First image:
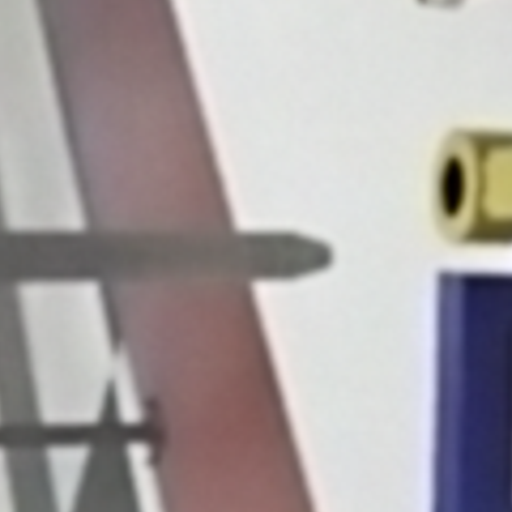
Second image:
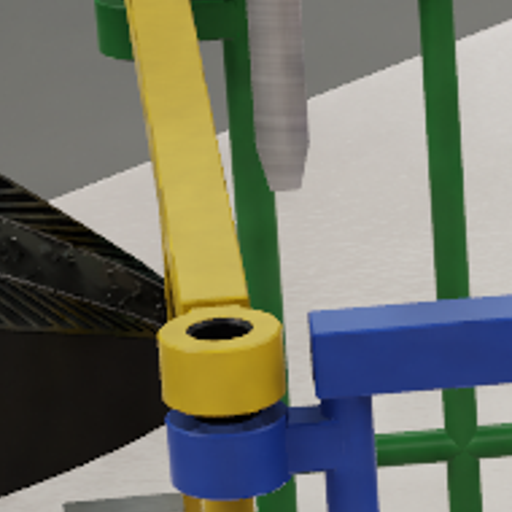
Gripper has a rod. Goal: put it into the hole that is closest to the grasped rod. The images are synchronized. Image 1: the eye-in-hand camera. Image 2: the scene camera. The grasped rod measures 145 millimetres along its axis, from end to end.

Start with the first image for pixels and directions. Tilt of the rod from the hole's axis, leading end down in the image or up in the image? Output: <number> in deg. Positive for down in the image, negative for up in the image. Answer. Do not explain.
-1

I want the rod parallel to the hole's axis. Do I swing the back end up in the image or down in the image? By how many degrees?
1° up

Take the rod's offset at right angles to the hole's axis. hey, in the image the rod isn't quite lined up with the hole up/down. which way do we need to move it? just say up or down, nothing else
up

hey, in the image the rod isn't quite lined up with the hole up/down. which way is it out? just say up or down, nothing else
down

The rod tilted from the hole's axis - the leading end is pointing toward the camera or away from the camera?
Away

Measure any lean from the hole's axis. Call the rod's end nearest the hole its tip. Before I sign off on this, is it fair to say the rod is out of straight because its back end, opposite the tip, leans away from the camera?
No

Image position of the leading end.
(326, 255)

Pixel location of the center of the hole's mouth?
(452, 186)

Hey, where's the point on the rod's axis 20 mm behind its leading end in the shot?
(178, 256)

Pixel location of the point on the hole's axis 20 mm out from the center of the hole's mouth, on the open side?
(295, 183)

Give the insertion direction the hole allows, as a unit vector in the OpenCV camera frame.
[0.97, 0.01, 0.25]

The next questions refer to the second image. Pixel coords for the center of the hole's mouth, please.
(219, 328)

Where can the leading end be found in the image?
(285, 189)

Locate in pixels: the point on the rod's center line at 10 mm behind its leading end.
(279, 100)

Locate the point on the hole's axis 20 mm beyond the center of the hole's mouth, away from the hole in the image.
(207, 160)

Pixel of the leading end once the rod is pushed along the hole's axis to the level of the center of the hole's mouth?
(295, 322)

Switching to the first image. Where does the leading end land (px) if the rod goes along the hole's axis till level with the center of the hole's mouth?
(450, 257)

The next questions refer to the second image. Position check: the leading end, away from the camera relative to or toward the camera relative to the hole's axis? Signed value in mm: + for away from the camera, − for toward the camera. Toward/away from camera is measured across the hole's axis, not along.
0
